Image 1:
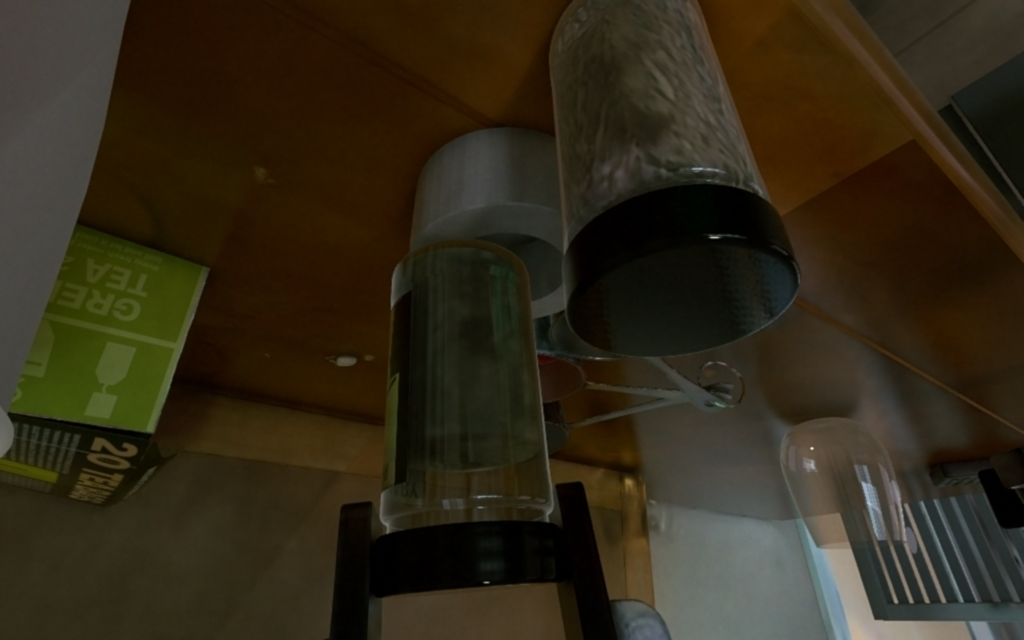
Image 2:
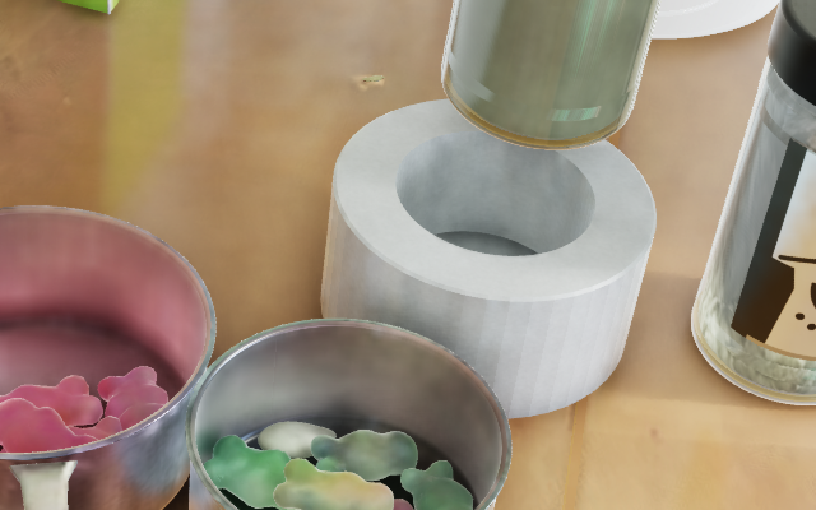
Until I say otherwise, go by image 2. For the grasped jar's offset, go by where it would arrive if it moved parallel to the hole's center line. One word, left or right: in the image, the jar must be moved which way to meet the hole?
left
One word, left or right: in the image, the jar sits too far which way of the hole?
right
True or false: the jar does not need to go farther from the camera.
True
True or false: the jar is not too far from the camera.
False
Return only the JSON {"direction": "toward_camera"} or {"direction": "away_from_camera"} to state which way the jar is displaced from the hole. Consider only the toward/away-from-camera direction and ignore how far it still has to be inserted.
{"direction": "away_from_camera"}
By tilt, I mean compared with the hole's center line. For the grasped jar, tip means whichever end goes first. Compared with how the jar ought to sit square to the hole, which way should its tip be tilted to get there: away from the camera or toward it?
Toward it
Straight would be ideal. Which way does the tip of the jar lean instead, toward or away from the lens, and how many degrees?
Away from the lens, 4°
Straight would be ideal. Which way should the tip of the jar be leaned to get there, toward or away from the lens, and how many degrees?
Toward the lens, 4°
